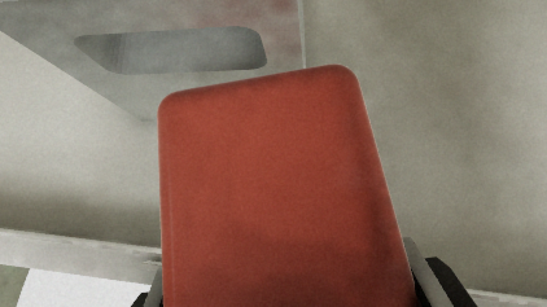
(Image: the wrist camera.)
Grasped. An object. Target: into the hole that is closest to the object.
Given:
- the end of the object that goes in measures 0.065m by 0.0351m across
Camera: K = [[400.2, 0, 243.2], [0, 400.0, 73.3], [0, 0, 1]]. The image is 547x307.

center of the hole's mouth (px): (174, 53)
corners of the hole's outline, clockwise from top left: (63, 36), (257, 24), (269, 68), (113, 75)
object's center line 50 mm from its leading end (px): (279, 245)
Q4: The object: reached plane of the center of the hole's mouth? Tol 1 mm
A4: no
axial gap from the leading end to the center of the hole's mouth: 14 mm
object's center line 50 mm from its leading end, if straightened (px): (254, 247)
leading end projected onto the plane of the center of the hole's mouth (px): (257, 53)
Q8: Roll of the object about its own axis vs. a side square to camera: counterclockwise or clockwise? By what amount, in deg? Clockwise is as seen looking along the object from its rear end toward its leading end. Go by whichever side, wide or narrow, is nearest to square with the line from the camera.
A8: counterclockwise, 4°
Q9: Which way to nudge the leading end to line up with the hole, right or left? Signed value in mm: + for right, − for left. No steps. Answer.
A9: -30
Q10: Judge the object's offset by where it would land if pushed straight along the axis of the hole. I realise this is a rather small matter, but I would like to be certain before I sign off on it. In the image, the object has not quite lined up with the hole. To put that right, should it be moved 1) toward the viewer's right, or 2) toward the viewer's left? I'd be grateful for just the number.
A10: 2
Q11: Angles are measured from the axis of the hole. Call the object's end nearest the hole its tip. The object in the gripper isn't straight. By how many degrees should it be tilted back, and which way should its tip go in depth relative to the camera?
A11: 5°, tip toward the camera
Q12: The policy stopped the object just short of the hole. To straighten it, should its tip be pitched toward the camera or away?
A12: Its tip should be pitched toward the camera.
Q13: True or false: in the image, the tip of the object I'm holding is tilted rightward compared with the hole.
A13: False
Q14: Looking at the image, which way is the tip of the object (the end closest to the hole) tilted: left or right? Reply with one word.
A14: left
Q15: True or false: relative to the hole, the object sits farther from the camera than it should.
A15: False
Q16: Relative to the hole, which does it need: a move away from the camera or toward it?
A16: away
